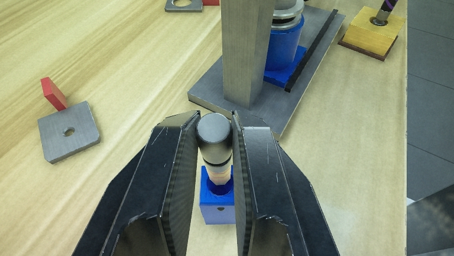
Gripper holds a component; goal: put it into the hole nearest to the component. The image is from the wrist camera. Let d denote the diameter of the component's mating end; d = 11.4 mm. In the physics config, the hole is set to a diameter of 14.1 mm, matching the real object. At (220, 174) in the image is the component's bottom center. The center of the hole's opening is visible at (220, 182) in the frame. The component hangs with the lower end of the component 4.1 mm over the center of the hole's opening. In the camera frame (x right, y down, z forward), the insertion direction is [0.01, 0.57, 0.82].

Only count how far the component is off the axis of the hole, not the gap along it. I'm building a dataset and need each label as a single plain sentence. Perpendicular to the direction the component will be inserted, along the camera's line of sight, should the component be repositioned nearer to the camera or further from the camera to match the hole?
It should be repositioned nearer to the camera.

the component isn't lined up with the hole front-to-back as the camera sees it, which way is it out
back, away from the camera

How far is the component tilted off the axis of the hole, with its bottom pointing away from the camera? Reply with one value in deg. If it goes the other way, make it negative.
11.4

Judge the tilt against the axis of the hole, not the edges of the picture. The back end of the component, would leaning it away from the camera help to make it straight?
Yes

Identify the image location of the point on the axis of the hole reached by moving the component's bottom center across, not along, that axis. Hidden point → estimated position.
(220, 179)

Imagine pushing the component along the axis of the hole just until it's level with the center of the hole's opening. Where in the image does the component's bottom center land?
(220, 177)
